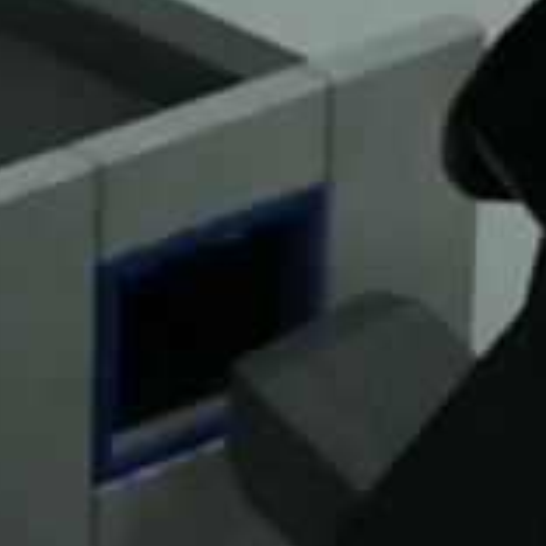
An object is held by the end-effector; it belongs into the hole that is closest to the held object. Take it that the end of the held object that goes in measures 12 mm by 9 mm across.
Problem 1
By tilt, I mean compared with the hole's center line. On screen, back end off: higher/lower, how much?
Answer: Lower, 15°
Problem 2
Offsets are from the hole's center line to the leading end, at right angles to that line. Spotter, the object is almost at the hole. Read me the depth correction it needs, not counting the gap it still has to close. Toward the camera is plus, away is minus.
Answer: +3 mm
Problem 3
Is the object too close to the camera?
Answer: No.
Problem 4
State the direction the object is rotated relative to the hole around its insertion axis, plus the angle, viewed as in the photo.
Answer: counterclockwise, 12°
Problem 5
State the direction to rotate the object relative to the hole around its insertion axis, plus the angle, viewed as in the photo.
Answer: clockwise, 12°
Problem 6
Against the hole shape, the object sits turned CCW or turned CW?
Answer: CCW
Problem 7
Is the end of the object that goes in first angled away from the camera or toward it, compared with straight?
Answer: toward
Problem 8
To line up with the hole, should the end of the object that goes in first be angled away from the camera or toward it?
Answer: away
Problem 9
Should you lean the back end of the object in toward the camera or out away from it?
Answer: toward
